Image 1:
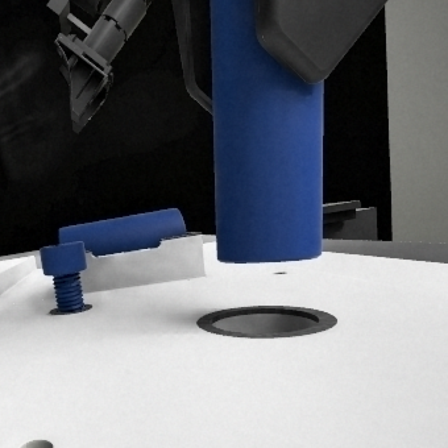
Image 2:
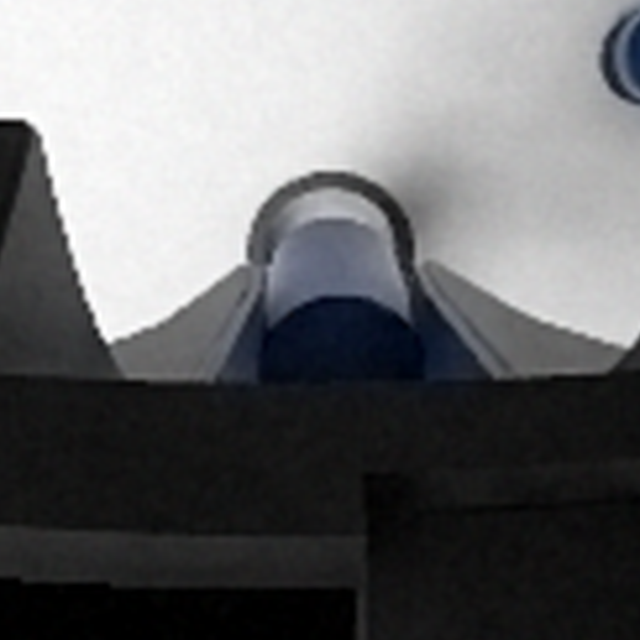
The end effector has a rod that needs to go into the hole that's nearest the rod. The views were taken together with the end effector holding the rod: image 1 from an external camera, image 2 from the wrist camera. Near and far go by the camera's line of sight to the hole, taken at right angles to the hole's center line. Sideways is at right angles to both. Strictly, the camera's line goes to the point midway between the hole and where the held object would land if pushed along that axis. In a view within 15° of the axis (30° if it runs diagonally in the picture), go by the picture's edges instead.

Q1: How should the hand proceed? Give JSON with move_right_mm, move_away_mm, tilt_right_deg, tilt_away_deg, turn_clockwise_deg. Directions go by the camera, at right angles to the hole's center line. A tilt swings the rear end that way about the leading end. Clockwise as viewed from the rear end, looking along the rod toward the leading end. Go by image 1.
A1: {"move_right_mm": -1.6, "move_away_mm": -1.8, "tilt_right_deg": -3, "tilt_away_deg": -3, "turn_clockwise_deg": 0}
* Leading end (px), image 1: (265, 259)
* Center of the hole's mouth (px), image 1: (260, 319)
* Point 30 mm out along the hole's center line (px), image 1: (247, 155)
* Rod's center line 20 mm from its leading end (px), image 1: (264, 147)
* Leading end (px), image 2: (333, 278)
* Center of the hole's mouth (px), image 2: (330, 251)
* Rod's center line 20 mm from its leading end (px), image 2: (336, 311)
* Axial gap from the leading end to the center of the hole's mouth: 11.0 mm
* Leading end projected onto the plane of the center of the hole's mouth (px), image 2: (333, 269)
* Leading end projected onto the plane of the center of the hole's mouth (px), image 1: (270, 316)

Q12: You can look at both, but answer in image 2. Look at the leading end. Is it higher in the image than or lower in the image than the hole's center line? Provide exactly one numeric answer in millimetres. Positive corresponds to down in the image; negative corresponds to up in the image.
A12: 2.4

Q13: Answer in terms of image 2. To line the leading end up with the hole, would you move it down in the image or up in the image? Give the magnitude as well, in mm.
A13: 2.4 mm up
